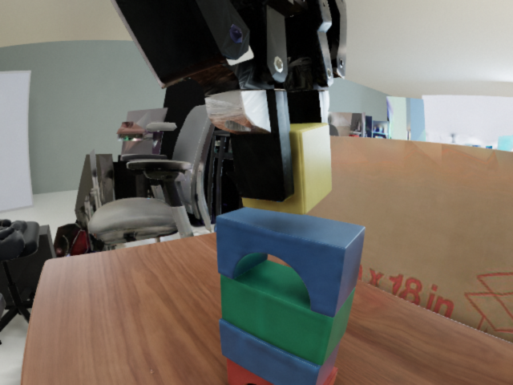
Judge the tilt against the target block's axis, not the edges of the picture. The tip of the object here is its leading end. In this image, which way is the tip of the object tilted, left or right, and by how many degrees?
Right, 7 degrees
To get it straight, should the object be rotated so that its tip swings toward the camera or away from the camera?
Toward the camera
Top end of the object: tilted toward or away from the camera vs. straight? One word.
toward
